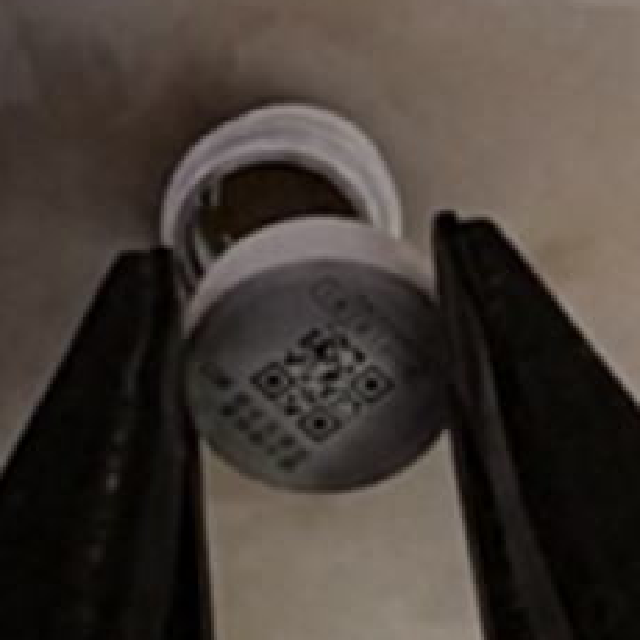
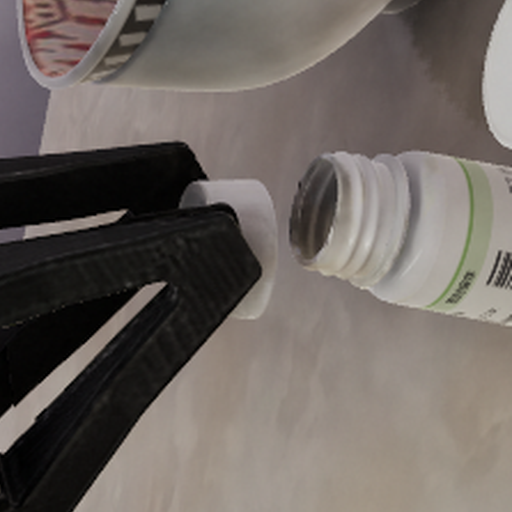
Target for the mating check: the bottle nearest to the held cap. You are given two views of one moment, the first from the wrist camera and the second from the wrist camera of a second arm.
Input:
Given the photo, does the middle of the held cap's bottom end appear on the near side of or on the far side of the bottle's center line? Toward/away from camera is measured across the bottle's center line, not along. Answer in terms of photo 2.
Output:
near side
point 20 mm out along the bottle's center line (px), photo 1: (260, 282)
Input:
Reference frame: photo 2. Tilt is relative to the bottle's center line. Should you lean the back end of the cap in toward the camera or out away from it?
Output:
toward
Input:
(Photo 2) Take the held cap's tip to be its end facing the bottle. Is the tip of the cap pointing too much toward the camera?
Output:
Yes
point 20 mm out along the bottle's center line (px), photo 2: (206, 190)
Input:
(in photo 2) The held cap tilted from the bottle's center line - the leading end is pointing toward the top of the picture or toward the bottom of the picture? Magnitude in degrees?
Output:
up, 9°
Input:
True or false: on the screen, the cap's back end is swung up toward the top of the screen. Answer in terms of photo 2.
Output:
False
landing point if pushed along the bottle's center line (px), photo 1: (321, 317)
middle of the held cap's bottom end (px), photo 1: (320, 336)
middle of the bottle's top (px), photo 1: (273, 248)
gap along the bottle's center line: 9 mm
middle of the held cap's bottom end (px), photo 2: (254, 249)
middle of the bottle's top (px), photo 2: (313, 210)
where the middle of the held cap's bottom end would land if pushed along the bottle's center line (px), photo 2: (305, 259)
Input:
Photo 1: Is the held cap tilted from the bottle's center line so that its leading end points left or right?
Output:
left
